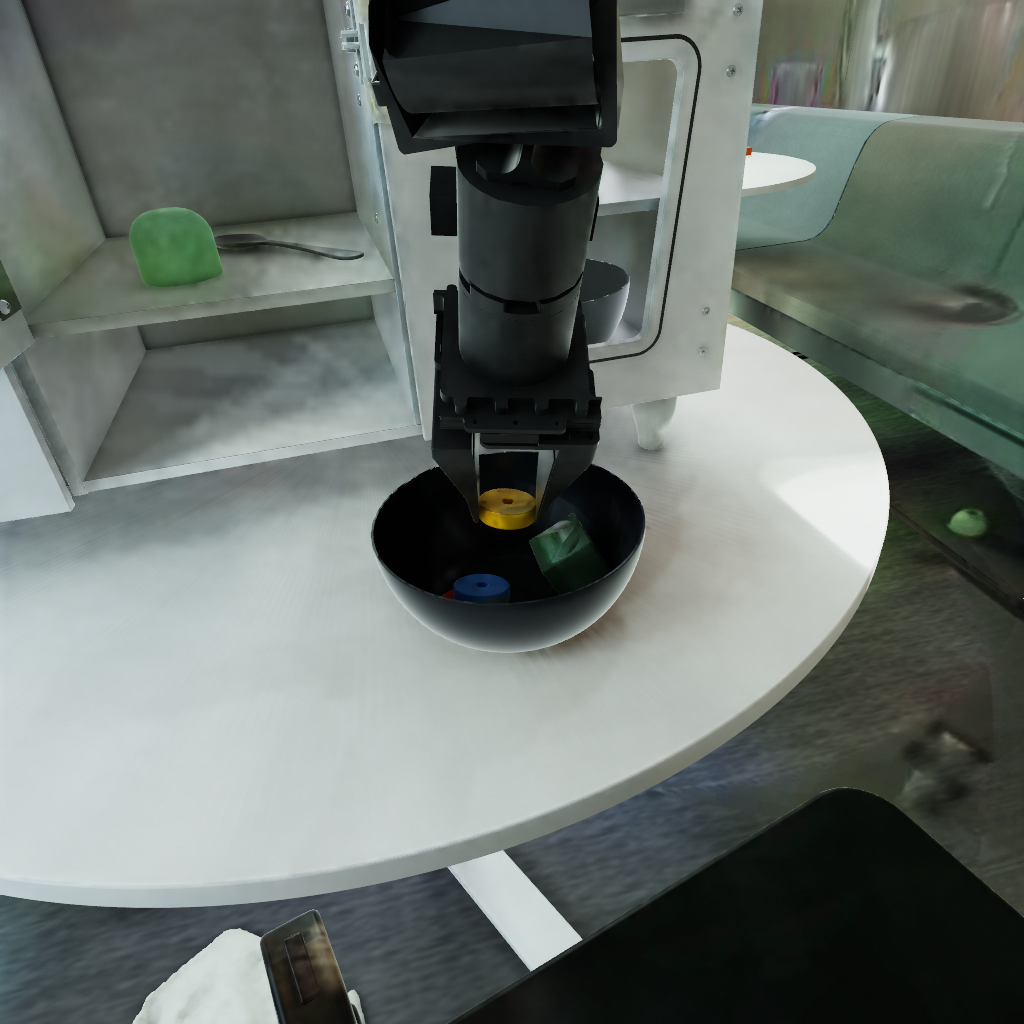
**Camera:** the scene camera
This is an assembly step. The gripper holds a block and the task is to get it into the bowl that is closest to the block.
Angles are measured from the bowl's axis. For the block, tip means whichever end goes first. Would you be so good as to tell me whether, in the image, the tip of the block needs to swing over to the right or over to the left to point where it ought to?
It needs to swing 7° over to the right.

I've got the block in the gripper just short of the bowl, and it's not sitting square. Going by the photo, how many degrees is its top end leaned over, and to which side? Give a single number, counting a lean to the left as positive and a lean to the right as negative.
-7°

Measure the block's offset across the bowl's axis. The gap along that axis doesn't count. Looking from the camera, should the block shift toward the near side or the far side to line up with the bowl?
Far side

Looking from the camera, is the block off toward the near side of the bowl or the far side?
Near side

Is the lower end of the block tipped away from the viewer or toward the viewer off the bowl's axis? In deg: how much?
4 degrees toward
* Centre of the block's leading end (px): [506, 515]
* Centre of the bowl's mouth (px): [507, 515]
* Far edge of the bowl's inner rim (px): [503, 452]
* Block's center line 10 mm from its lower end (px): [507, 501]
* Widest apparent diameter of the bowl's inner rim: 269 px
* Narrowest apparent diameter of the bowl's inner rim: 149 px
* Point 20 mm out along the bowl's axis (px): [505, 488]
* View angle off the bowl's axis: 57 degrees
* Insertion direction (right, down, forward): [0.05, 0.84, 0.55]
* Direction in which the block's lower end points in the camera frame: [-0.07, 0.88, 0.48]
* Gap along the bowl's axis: 5.3 mm
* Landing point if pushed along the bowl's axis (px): [507, 522]
